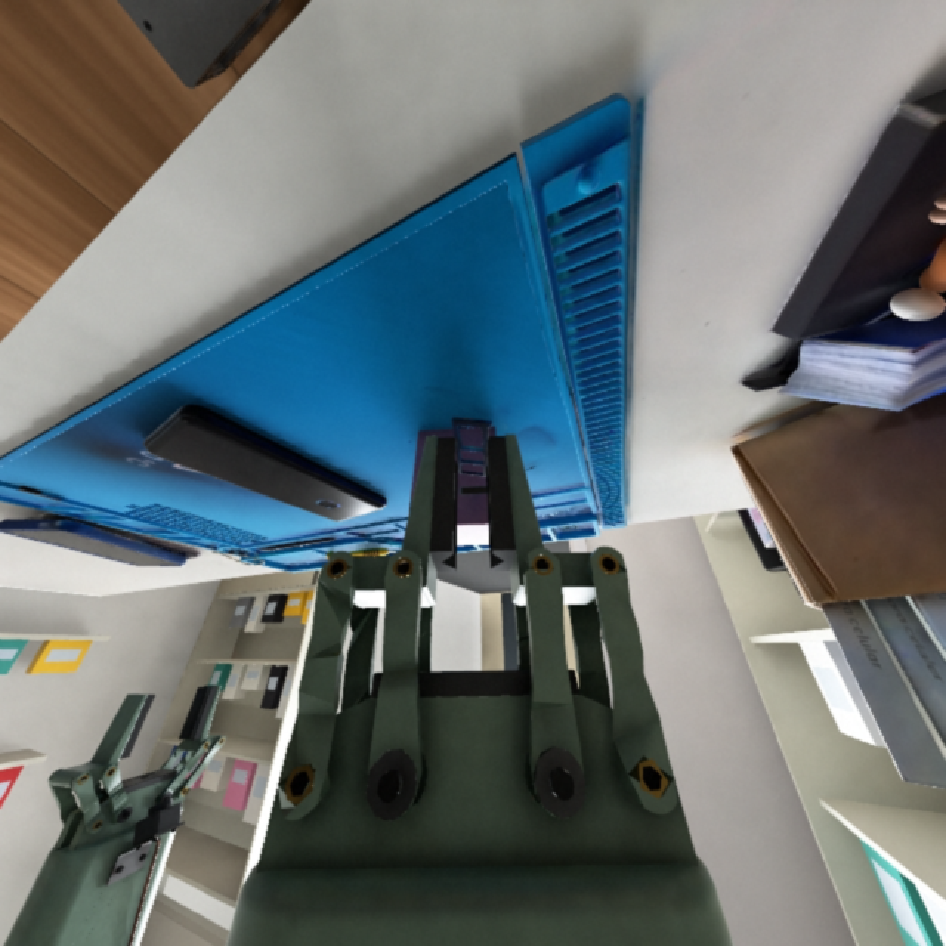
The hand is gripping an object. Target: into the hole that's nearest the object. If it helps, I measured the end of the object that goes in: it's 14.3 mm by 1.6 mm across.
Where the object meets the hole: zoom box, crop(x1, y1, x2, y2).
crop(390, 380, 540, 530)
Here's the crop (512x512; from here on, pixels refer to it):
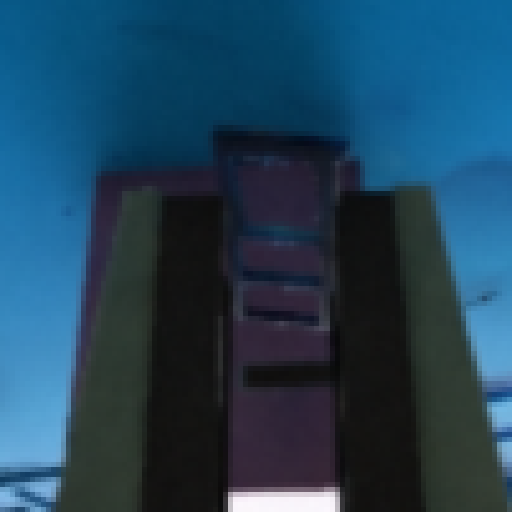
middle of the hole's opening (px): (294, 374)
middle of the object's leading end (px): (283, 320)
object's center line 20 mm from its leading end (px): (276, 233)
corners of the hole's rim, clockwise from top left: (245, 365), (344, 361), (344, 384), (244, 388)
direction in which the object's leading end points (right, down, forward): [0.04, 0.56, 0.83]
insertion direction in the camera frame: [0.09, 0.50, 0.86]
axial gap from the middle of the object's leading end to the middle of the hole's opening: 30.8 mm
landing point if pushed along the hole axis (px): (300, 410)
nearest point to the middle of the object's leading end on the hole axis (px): (277, 280)

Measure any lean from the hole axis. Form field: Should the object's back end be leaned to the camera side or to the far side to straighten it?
The back end should be leaned 4° to the camera side.

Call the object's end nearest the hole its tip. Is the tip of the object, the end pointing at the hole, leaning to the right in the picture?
No

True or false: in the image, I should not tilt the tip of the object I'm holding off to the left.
True

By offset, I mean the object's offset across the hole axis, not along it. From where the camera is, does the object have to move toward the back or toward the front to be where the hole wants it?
back

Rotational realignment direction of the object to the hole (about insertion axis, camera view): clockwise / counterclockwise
counterclockwise

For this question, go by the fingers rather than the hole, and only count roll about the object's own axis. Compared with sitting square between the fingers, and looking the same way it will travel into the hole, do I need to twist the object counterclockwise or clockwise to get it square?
counterclockwise
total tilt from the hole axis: 5°
